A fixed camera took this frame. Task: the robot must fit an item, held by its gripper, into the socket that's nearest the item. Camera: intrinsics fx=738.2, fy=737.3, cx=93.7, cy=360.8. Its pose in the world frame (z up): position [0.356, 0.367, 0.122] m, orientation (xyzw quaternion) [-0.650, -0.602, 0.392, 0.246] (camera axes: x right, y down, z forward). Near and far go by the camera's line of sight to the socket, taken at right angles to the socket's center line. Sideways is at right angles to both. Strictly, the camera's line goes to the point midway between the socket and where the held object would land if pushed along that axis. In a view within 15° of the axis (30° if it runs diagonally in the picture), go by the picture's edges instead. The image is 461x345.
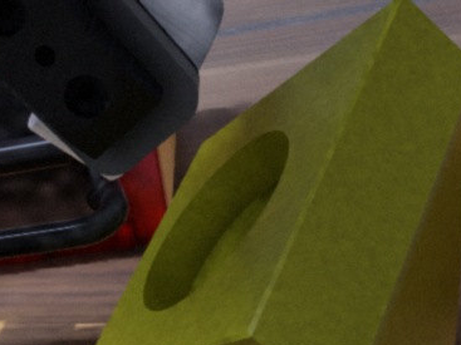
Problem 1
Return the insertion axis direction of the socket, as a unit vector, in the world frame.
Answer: [0.06, 0.66, -0.75]
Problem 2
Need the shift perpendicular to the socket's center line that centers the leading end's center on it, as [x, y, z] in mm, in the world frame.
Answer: [3.3, -9.6, -8.2]
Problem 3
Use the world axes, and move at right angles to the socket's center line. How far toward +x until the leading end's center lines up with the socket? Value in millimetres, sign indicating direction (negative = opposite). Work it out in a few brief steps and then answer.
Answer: Move toward the bottom of the picture ≈ 13.1 mm, along [0.24, -0.74, -0.63]
Move away from the viewer ≈ -0.2 mm, along [-0.97, -0.14, -0.20]
x: 13.1 × 0.24 + -0.2 × -0.97 = 3.3 mm
Answer: +3.3
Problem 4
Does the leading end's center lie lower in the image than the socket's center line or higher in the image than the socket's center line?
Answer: Higher
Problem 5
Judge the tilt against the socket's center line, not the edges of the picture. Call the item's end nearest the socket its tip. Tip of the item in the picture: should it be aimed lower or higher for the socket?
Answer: lower
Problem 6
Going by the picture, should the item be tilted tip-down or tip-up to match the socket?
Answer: tip-down
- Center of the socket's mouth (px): (210, 221)
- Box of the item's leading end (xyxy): [108, 0, 224, 181]
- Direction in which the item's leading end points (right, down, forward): [0.84, 0.46, 0.28]
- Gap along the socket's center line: 22.6 mm
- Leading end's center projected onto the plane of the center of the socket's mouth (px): (252, 166)
